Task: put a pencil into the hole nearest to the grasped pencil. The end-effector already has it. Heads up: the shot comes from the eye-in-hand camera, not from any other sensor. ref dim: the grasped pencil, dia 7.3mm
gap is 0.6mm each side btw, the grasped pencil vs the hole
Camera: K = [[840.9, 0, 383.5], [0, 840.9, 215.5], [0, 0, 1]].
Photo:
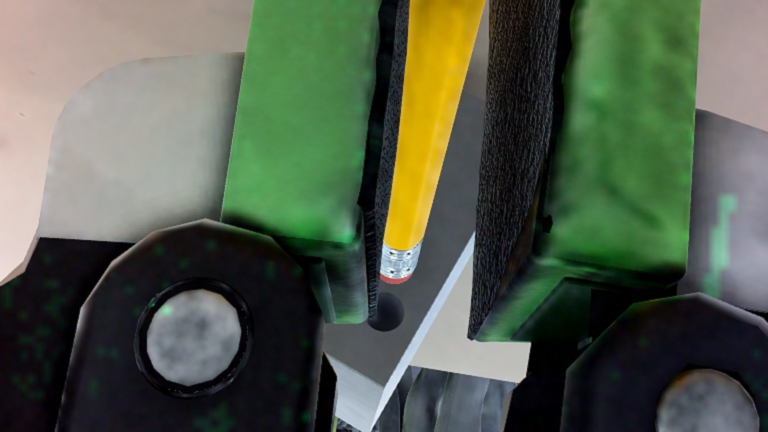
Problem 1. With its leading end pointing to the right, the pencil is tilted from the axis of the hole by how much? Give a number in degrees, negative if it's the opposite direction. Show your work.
Leading end at (394, 267)
50 mm back along its center line: (423, 117)
If it were straight, that would be at (431, 116)
The difference has a component of 6.8 px to the left
At about 8.56 px/mm, that's 6.8 / 8.56 = 0.8 mm
Its rear end leans asin(0.8 / 50) = 1° that way, so its leading end points to the right
=> 1
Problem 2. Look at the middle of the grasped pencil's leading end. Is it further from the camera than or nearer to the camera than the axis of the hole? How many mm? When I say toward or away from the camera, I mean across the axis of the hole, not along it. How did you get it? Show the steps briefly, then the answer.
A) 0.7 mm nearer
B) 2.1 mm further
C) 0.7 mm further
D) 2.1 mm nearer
Leading end at (394, 267), hole at (383, 311)
Gap along the axis ≈ 30.9 mm
Pushed straight in, it lands at (381, 320)
Its miss has a component of 9.6 px nearer to the camera
Scale that way ≈ 4.68 px/mm
Offset = 9.6 / 4.68 = 2.1 mm
=> D
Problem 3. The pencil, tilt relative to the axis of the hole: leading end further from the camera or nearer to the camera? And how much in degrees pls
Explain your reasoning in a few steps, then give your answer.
If it were straight, the pencil would be seen about 21° from end-on
It's seen about 21° from end-on
Its rear end leans 21 - 21 = 0°
=> 0 degrees
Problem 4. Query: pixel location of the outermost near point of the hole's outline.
(379, 331)
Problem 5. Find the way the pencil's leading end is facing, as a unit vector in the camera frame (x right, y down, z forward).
[-0.06, 0.41, 0.91]
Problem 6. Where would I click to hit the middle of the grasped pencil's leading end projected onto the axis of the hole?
(397, 256)
